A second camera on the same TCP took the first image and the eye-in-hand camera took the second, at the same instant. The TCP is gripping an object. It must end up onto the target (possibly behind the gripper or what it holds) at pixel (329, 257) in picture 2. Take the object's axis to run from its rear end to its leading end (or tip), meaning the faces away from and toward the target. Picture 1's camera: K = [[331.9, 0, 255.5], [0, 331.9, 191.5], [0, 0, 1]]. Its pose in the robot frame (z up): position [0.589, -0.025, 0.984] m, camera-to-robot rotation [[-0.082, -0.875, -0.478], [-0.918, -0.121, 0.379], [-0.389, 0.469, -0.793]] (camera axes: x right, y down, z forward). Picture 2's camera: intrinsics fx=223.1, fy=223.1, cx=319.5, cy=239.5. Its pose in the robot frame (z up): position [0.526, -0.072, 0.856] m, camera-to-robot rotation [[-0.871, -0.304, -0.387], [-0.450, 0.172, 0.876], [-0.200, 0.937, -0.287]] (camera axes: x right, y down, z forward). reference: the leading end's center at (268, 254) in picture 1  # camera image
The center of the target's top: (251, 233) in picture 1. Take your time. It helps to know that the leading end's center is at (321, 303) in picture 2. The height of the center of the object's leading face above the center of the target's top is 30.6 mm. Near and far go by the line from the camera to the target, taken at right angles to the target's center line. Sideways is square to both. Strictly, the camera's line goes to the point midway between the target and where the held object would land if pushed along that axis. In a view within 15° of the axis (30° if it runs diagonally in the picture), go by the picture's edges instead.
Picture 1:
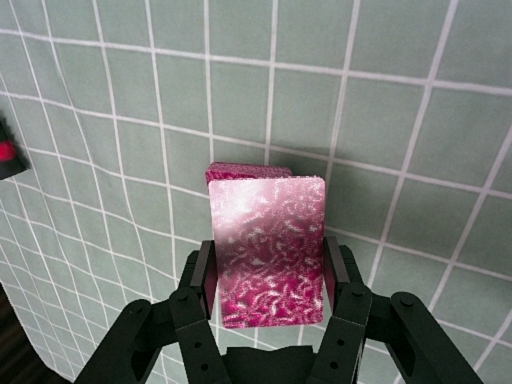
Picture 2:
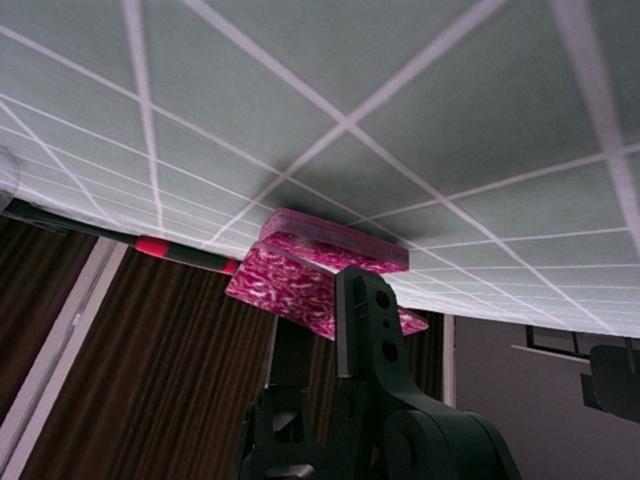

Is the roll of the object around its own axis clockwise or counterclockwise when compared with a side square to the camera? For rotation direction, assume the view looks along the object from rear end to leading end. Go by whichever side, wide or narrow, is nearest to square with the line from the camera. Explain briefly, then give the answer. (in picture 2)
Across its leading end, its midline runs from (239, 266) to (386, 333)
Square to the camera, that would run from (238, 285) to (407, 322)
So it's rolled about 26° clockwise
So: clockwise
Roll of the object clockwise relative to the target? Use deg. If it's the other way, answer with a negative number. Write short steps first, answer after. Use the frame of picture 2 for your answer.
Across its leading end, its midline runs from (239, 266) to (386, 333)
Matched to the target, that would run from (239, 265) to (385, 333)
So it's rolled about 1° counterclockwise
So: -1
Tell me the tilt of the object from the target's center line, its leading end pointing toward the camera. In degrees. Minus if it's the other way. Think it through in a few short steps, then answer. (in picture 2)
If it were straight, the object would be seen about 89° from end-on
It's seen about 64° from end-on
Its rear end leans 89 - 64 = 25° toward the camera, so its leading end points away from the camera
So: -25
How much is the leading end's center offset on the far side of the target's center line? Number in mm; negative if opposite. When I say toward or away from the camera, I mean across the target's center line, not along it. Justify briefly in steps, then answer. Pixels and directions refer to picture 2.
Picture 2: leading end at (321, 303), target at (329, 257)
Picture 1: leading end at (268, 254), target at (251, 233)
Let g be the gap along the axis, d the offset away from picture 2's camera, and s the offset to the right in picture 2
s ≈ 0.4 mm
In picture 2 it looks 23.7 mm out along the axis: 0.98 g + 0.22 d = 23.7
In picture 1 it looks 14.3 mm across the axis (right is positive): -0.5 d + 0.86 s = 14.3
Solving: g = 30.4 mm, d = -27.9 mm
So: -27.9
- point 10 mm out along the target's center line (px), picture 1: (245, 242)
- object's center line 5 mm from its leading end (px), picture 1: (268, 258)
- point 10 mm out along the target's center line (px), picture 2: (326, 272)
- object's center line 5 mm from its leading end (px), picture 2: (319, 312)
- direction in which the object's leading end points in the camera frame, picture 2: [0.19, -0.73, 0.65]
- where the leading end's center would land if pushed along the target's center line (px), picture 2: (332, 246)
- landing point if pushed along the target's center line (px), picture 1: (286, 224)
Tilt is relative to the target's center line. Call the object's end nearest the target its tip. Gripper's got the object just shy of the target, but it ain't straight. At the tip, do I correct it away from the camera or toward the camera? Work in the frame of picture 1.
Toward
